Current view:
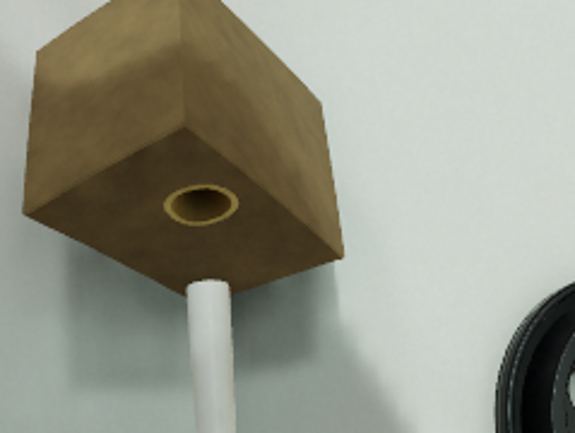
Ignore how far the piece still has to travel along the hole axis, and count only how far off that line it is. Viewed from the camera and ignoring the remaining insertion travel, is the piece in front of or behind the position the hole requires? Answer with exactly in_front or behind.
behind

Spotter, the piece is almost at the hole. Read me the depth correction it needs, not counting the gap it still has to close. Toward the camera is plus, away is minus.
+3.5 mm

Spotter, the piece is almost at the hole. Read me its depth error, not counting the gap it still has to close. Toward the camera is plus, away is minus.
-3.5 mm

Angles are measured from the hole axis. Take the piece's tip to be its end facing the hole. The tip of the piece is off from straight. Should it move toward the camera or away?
away
